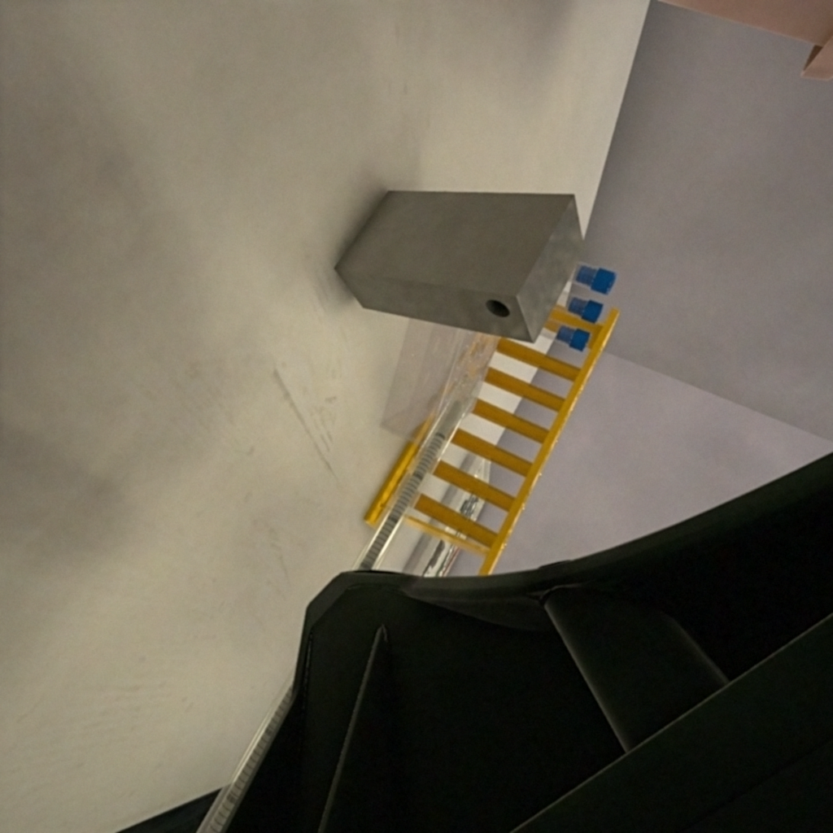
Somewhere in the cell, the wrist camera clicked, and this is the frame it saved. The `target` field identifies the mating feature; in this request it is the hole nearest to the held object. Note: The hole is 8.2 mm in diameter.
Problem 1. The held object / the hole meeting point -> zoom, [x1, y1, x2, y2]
[370, 240, 650, 520]
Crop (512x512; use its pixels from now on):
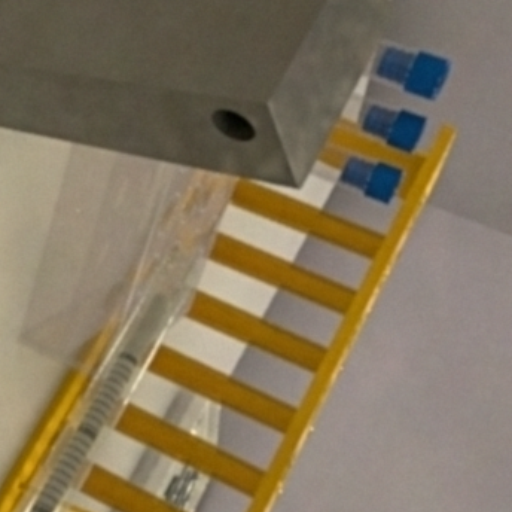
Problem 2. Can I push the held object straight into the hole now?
Not yet. Tilt the held object's back end 7 degrees away from the viewer, pivoting on its leading end. Shift the held object 4 mm to the left and 7 mm away from the viewer. Then slide it straight in.
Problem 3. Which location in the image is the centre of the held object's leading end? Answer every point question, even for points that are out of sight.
(185, 258)
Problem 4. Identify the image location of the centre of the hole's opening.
(233, 125)
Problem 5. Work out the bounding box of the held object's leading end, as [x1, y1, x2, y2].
[169, 246, 202, 270]
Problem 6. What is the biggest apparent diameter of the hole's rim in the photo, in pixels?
48 px
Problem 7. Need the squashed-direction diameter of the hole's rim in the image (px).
25 px
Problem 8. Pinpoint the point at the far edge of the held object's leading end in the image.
(181, 266)
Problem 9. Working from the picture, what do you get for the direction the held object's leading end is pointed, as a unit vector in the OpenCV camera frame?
[0.48, -0.79, 0.38]
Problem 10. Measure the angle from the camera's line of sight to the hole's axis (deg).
59 degrees
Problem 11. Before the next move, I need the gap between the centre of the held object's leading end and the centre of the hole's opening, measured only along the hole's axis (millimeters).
28 mm
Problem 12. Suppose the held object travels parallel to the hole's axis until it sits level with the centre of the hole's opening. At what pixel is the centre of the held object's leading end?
(264, 118)
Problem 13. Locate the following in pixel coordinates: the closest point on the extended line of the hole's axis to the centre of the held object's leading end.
(156, 259)
